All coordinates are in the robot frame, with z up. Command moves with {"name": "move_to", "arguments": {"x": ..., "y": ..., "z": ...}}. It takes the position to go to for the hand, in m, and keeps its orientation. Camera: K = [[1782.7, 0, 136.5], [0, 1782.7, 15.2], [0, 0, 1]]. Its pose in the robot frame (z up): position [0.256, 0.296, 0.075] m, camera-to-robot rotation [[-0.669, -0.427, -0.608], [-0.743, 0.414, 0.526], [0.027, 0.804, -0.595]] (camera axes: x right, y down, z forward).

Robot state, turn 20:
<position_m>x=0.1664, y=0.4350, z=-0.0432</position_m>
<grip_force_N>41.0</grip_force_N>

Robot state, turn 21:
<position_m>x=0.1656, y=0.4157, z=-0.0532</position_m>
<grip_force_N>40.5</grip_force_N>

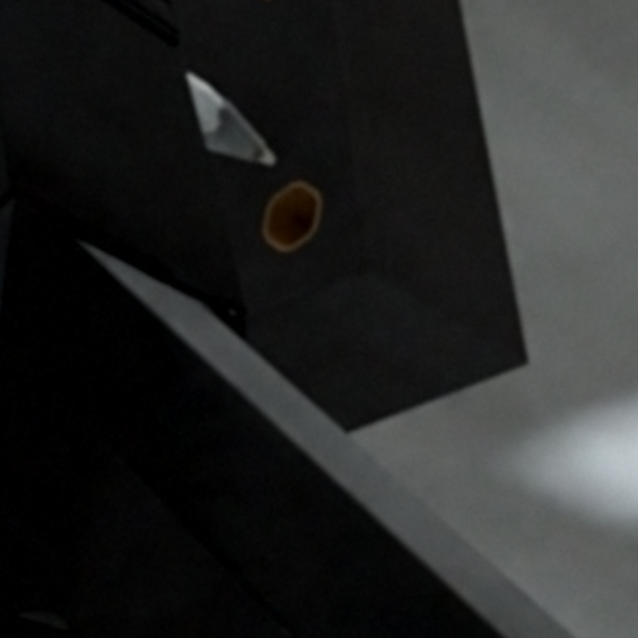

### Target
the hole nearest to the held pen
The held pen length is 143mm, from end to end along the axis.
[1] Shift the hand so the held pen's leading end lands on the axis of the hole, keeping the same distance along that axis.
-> {"name": "move_to", "arguments": {"x": 0.1656, "y": 0.4234, "z": -0.0537}}
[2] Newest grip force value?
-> 40.5 N
